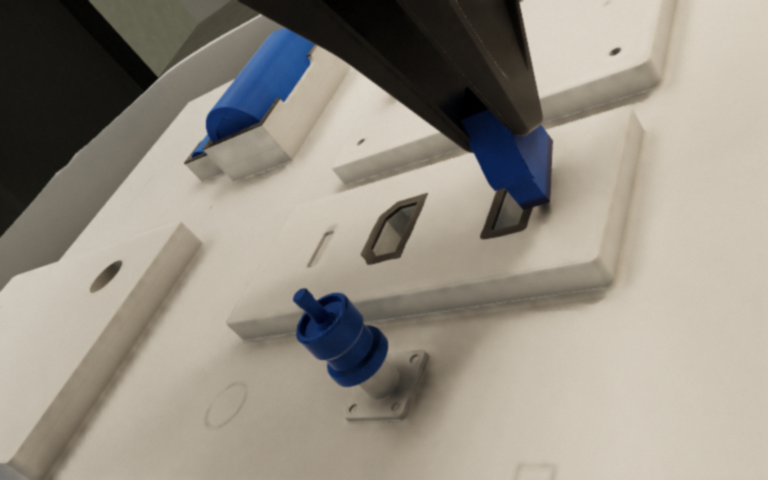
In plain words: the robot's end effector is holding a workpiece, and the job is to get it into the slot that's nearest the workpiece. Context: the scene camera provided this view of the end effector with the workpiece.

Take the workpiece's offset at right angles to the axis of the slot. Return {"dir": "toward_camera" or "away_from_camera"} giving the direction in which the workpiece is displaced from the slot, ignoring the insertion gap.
{"dir": "toward_camera"}

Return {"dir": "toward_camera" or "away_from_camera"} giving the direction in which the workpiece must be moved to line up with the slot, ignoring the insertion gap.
{"dir": "away_from_camera"}

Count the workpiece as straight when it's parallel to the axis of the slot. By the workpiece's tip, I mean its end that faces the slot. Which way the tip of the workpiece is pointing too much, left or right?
It points too much to the right.

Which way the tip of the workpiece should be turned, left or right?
It should be turned to the left.

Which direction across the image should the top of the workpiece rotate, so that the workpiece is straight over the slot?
Right

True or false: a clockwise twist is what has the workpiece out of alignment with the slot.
False

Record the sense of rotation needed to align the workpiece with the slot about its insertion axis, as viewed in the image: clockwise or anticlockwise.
clockwise

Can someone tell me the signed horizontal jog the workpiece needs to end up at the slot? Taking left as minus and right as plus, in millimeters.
-7.4 mm

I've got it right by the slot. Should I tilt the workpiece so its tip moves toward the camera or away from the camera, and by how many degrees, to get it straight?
Tip toward the camera, 8.9°
